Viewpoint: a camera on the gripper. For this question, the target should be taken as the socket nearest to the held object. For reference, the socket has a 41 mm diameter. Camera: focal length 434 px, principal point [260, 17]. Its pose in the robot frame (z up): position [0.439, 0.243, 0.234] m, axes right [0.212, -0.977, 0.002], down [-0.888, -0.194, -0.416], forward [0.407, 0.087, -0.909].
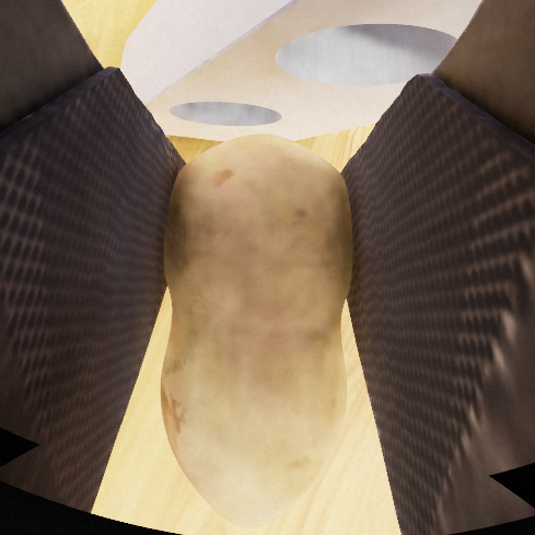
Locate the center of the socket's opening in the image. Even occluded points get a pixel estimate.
[366, 60]
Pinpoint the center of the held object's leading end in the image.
[263, 134]
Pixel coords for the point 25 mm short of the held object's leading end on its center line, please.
[258, 269]
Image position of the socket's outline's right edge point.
[461, 60]
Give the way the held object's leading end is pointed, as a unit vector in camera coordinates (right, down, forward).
[0.04, -0.91, 0.42]
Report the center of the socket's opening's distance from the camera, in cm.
10.1 cm
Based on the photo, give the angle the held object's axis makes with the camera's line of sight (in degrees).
80
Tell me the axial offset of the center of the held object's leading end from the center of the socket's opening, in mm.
16.9
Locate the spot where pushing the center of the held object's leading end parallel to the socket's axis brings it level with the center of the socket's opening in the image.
[266, 59]
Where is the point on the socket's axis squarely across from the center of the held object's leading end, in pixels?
[371, 137]
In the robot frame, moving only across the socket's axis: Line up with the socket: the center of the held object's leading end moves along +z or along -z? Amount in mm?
2.2 mm +z
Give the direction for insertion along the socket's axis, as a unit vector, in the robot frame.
[0.98, 0.17, 0.00]
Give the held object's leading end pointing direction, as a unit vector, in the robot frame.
[0.99, 0.17, -0.01]
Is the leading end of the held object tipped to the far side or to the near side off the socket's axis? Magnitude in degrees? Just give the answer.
0°
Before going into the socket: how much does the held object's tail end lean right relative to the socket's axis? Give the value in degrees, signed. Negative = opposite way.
0
